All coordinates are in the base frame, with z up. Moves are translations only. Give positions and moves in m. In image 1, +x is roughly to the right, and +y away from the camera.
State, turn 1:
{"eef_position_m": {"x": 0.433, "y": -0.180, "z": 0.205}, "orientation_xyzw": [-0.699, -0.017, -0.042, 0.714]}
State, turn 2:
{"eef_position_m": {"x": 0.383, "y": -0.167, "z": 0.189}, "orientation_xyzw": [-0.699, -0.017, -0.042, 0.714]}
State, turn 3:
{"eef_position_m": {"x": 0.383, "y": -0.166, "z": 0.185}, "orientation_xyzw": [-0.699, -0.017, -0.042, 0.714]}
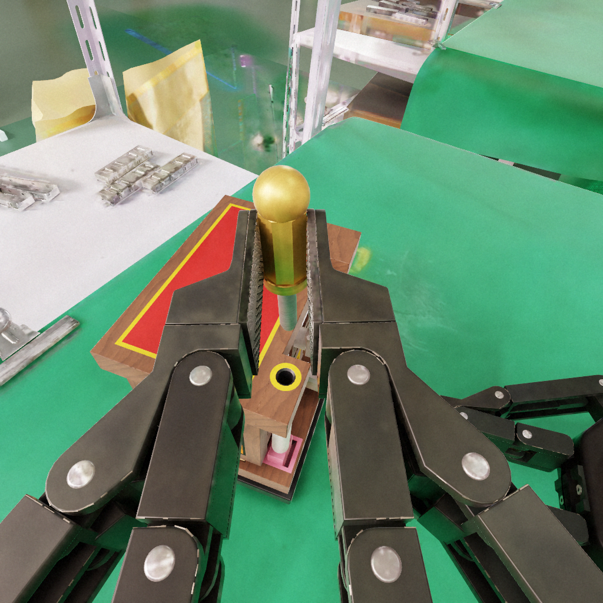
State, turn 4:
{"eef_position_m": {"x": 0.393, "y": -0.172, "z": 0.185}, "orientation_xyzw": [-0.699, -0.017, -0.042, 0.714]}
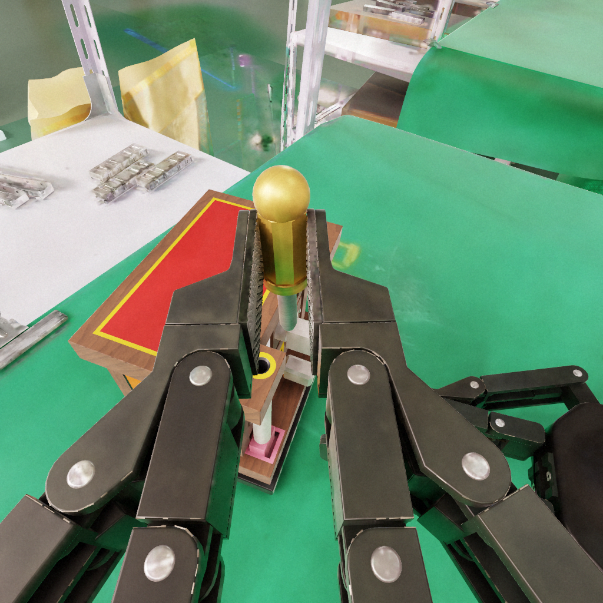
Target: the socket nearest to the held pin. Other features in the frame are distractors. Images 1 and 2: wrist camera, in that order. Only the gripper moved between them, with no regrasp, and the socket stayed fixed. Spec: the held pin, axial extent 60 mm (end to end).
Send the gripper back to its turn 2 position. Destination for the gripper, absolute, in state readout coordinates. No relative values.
{"x": 0.383, "y": -0.167, "z": 0.189}
